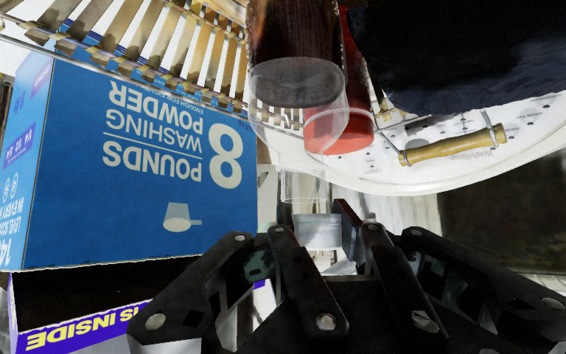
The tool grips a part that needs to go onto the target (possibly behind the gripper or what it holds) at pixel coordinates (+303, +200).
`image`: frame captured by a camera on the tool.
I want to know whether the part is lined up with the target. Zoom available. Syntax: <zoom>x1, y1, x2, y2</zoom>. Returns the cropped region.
<zoom>240, 140, 370, 270</zoom>
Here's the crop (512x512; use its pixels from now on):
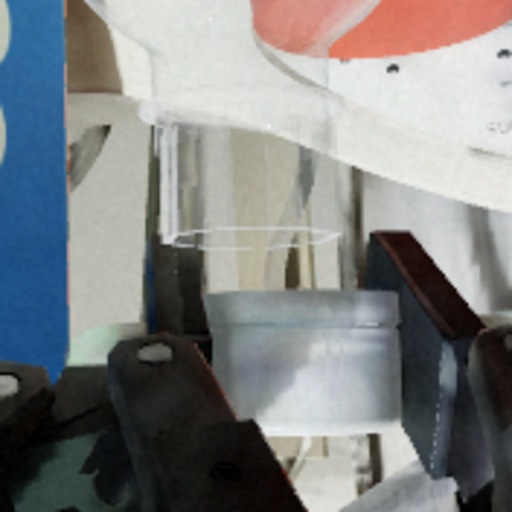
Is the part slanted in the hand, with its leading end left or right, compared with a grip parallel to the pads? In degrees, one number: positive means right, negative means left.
1.2
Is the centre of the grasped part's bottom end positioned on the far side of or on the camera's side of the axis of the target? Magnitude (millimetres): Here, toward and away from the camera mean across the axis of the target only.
Can't tell exactly from this view: probably between 5.0 mm to the far side and 20.0 mm to the far side. A closer look or another angle would help.
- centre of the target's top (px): (249, 239)
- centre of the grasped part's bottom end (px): (293, 295)
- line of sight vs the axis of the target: 83.0 degrees
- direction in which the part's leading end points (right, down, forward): [-0.01, -0.98, 0.20]
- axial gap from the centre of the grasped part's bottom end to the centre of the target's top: 7.7 mm
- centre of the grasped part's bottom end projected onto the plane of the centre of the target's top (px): (291, 243)
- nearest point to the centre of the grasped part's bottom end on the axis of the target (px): (250, 292)
